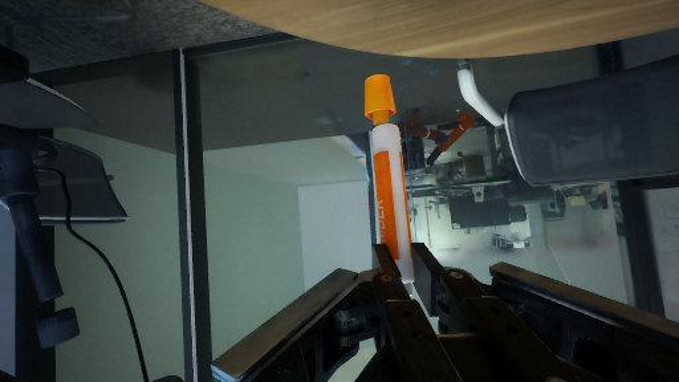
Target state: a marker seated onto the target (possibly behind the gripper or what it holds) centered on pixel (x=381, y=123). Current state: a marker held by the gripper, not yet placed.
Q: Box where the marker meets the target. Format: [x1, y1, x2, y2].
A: [320, 70, 460, 210]
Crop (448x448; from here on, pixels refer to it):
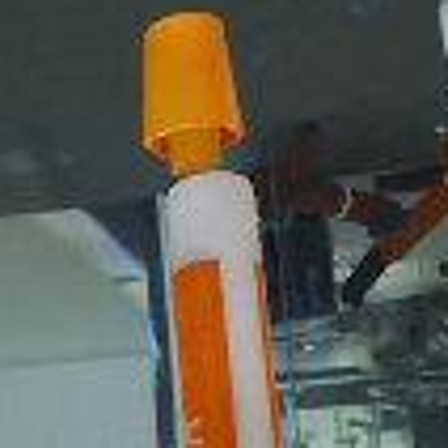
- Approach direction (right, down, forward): [-0.08, -0.99, 0.07]
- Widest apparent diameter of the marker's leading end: 87 px
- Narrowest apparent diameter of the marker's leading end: 40 px
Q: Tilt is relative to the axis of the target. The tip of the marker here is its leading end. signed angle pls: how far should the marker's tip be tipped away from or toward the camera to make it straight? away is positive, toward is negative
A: -12°
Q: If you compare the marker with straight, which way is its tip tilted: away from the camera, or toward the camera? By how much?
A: Away from the camera, 12 degrees
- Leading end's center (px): (209,192)
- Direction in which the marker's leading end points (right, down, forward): [-0.05, -0.96, 0.28]
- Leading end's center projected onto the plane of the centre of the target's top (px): (206,167)
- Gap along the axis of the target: 5.0 mm
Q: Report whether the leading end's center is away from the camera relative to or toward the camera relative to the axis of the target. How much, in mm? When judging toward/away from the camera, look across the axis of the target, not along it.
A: Unclear from this view: somewhere between 3.0 mm toward and 9.0 mm away. A closer look or another angle would help.
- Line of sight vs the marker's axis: 63°
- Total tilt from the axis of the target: 12°
